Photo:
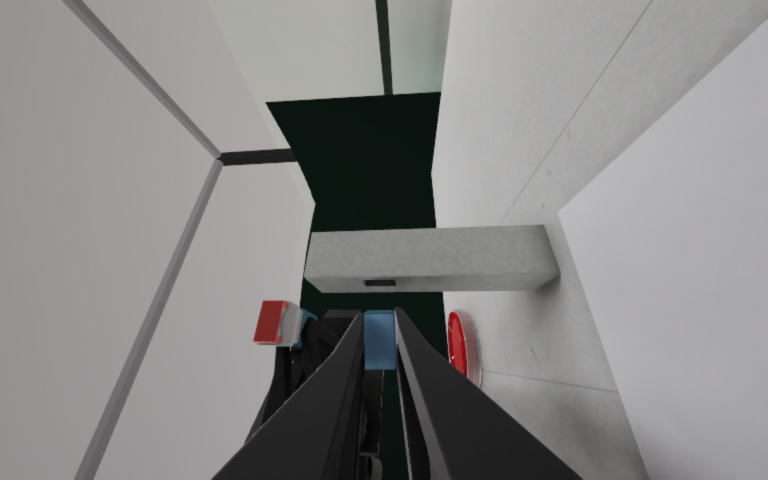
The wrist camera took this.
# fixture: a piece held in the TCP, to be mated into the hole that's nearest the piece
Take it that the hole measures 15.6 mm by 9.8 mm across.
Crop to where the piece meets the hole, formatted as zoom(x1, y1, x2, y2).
zoom(310, 260, 460, 410)
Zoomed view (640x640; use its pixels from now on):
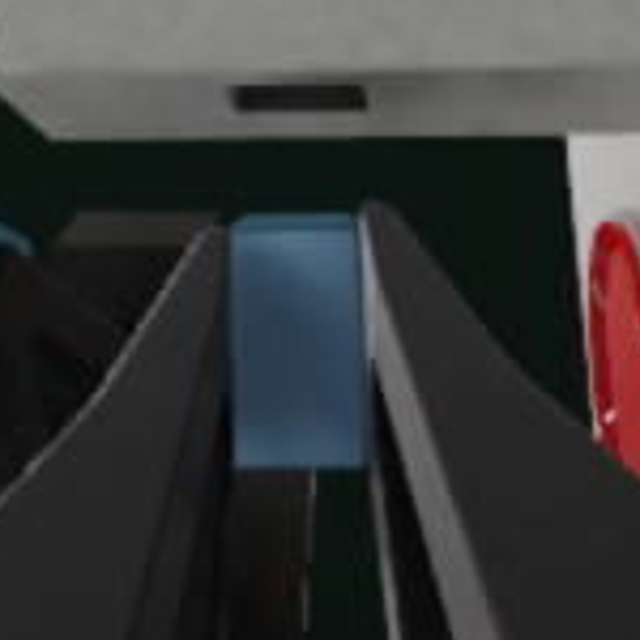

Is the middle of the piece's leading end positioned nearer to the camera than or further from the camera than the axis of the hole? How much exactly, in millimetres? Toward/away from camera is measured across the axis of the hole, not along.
0.3 mm nearer

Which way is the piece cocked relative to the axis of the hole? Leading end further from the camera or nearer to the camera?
nearer

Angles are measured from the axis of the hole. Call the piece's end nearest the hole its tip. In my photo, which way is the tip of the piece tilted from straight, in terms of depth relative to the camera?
Toward the camera

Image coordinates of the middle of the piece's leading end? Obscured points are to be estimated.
(294, 217)

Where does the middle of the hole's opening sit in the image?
(297, 98)

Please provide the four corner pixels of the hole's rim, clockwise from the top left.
(221, 85), (363, 83), (368, 111), (236, 112)

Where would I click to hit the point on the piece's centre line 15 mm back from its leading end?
(298, 368)

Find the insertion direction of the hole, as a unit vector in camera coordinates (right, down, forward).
[0.02, -0.88, 0.47]

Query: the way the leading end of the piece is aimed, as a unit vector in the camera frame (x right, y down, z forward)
[-0.03, -0.98, 0.20]

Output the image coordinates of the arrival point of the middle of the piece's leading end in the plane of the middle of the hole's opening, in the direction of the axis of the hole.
(297, 98)

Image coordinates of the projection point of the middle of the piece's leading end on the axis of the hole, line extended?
(293, 218)
